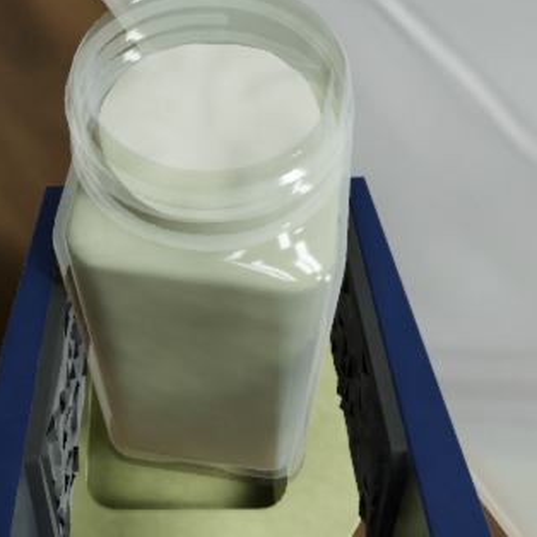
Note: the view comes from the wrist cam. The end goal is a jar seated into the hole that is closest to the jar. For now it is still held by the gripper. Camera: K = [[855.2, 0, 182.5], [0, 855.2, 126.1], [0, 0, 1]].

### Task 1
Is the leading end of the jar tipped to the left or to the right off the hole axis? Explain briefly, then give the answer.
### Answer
Leading end at (214, 378)
50 mm back along its center line: (212, 262)
If it were straight, that would be at (243, 249)
The difference has a component of 28.2 px to the left
At about 5.8 px/mm, that's 28.2 / 5.8 = 4.9 mm
Its rear end leans asin(4.9 / 50) = 6° that way, so its leading end points to the right
Final answer: Right

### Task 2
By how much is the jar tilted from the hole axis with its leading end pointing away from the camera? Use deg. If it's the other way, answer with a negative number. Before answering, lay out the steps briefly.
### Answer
Leading end at (214, 378)
50 mm back along its center line: (212, 262)
If it were straight, that would be at (243, 249)
The difference has a component of 18.0 px nearer to the camera
At about 4.83 px/mm, that's 18.0 / 4.83 = 3.7 mm
Its rear end leans asin(3.7 / 50) = 4° that way, so its leading end points further from the camera
Final answer: 4

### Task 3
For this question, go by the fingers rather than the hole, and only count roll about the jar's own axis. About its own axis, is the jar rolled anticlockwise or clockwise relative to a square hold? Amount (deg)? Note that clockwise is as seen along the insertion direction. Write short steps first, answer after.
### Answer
Across its leading end, its midline runs from (121, 365) to (309, 392)
Square in the fingers, that would run from (119, 381) to (309, 376)
So it's rolled about 10° clockwise
Final answer: Clockwise, 10 deg

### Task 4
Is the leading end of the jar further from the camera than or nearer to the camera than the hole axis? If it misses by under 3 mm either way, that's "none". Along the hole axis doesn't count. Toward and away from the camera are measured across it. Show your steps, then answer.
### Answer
Leading end at (214, 378), hole at (185, 409)
Gap along the axis ≈ 5.9 mm
Pushed straight in, it lands at (211, 390)
Its miss has a component of 24.1 px further from the camera
Scale that way ≈ 4.3 px/mm
Offset = 24.1 / 4.3 = 5.6 mm
Final answer: Further

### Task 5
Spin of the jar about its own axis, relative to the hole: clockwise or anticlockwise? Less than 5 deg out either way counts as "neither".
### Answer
Clockwise

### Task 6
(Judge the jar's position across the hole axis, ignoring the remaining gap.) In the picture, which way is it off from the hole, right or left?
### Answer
right

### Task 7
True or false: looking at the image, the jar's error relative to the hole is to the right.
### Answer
True
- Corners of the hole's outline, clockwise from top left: (92, 321), (271, 324), (290, 509), (83, 509)
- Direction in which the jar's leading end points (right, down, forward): [0.03, 0.63, 0.78]
